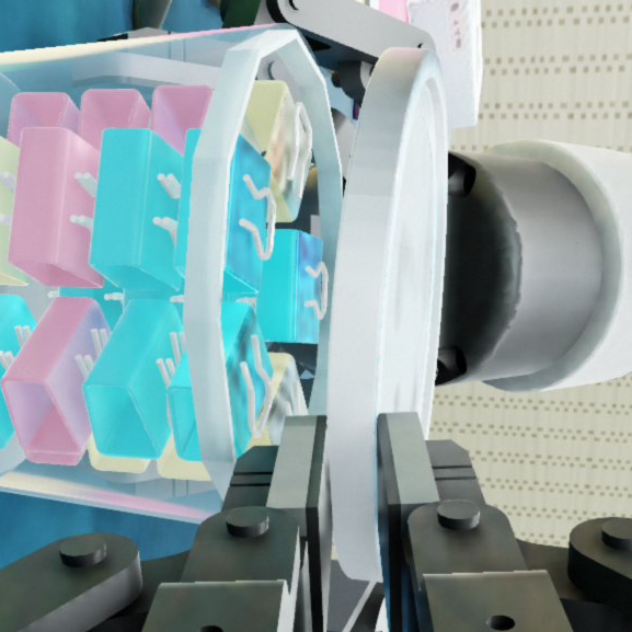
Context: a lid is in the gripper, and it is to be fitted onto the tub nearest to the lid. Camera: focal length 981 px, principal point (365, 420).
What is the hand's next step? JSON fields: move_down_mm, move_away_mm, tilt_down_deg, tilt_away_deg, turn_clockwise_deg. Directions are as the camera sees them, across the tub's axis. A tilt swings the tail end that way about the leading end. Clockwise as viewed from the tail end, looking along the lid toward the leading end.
{"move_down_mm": -5.8, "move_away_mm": -6.5, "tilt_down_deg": -2, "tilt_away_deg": -2, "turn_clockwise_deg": 0}
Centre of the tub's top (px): (298, 288)
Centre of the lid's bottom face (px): (379, 321)
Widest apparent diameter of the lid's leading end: 533 px
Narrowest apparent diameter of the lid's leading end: 80 px
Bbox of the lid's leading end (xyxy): [325, 47, 414, 578]
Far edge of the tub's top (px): (347, 293)
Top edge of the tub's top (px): (305, 38)
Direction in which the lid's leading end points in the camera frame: [-0.98, -0.09, 0.15]
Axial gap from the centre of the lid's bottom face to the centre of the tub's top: 15.7 mm
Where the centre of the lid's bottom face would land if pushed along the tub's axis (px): (305, 318)
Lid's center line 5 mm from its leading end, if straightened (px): (403, 322)
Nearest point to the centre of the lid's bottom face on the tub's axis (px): (375, 291)
